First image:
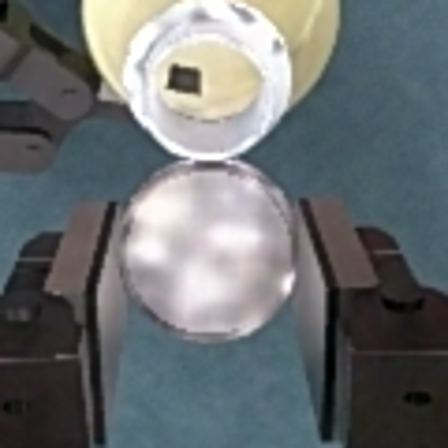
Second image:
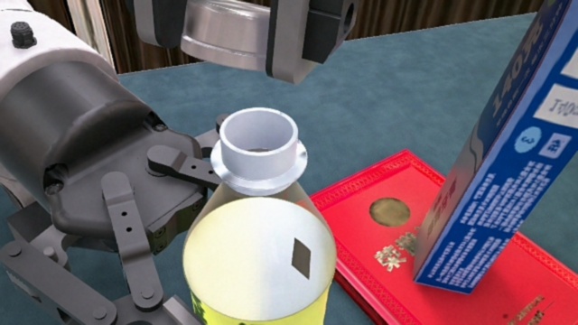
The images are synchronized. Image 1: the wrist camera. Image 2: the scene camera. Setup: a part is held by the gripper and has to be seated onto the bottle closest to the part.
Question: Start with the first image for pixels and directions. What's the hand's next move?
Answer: Tilt the part's rear end 22 degrees away from the viewer, pivoting on its leading end. Shift the part 12.7 mm toward the viewer. Then guide it straight on.
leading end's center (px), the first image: (208, 244)
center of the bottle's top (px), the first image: (207, 98)
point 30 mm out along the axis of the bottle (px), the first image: (207, 164)
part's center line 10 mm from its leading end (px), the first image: (208, 251)
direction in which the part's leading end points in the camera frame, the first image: [0.02, 0.02, 1.00]
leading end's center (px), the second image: (237, 56)
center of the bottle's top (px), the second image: (259, 129)
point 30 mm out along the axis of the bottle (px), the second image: (258, 43)
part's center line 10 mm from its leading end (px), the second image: (243, 16)
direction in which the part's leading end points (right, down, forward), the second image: [-0.19, 0.91, 0.37]
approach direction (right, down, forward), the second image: [-0.04, 0.74, 0.67]
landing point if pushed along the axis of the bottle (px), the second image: (240, 153)
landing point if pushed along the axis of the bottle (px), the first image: (209, 163)
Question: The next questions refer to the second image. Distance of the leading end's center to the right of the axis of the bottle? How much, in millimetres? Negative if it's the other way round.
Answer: -5.8
